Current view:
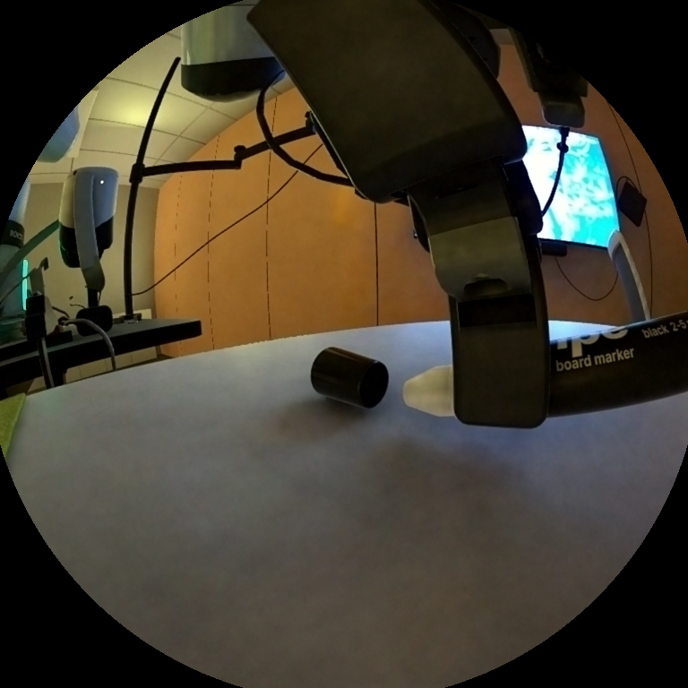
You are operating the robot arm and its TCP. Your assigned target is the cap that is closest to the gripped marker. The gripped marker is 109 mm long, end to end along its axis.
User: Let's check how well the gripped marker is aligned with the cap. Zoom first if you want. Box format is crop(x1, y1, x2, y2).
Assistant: crop(350, 320, 480, 450)
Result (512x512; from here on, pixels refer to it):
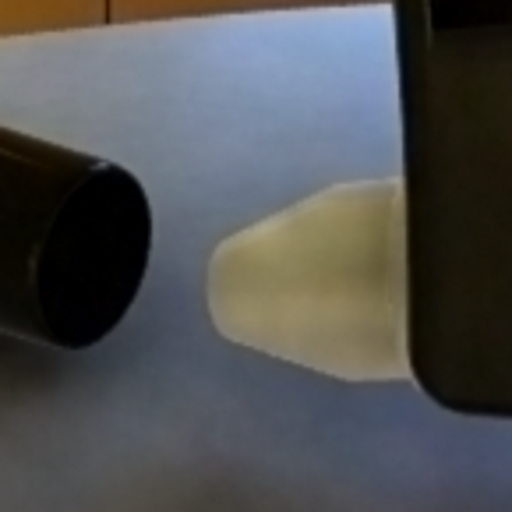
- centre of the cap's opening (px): (96, 259)
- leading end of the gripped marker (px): (233, 288)
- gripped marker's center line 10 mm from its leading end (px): (349, 281)
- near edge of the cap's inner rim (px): (45, 243)
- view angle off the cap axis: 55 degrees
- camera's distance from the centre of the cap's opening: 8.3 cm

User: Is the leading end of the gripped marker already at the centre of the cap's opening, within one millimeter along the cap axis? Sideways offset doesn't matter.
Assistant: no
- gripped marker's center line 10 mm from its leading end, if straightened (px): (347, 321)
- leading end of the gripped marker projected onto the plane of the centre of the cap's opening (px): (110, 252)

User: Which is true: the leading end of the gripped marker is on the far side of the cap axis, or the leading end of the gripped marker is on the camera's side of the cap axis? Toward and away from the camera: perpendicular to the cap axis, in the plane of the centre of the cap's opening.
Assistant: far side

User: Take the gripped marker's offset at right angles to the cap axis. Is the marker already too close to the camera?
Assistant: No

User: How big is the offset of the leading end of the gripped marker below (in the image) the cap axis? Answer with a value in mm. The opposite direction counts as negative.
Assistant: -0.8

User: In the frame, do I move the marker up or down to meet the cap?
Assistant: down

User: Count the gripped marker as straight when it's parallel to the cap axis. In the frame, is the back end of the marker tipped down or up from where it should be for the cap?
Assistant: up
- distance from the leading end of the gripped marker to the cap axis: 1.9 mm
